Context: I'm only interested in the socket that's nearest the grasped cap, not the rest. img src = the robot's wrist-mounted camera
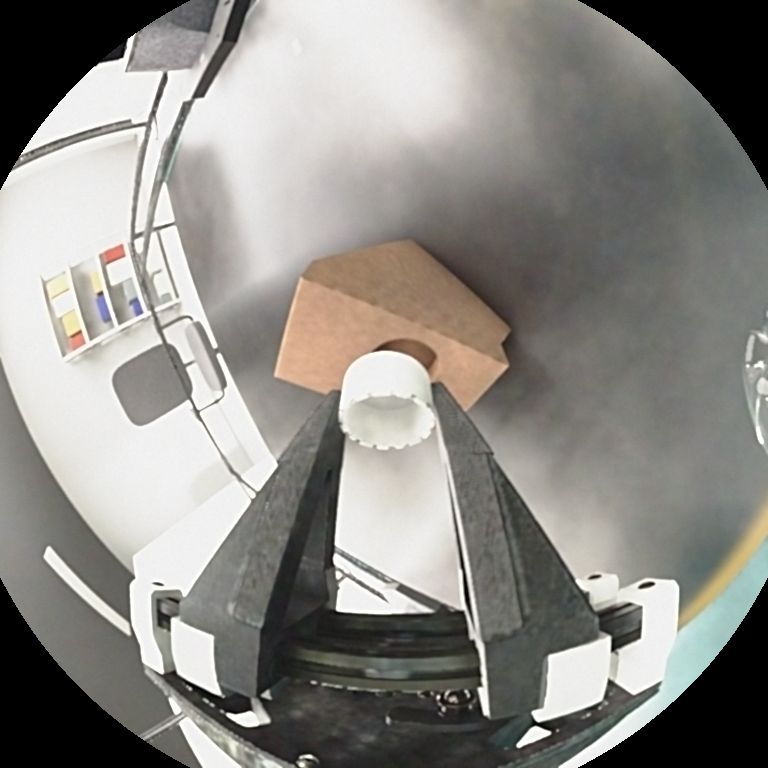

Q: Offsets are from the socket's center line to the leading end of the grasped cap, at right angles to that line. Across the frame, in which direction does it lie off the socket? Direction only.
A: left
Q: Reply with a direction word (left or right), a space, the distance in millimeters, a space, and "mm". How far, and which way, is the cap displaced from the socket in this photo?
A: left 6 mm
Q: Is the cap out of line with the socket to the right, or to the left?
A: left
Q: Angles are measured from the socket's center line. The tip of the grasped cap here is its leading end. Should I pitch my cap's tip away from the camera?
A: Yes.
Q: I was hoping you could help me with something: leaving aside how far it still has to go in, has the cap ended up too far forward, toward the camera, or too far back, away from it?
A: forward
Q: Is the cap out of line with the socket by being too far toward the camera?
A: Yes
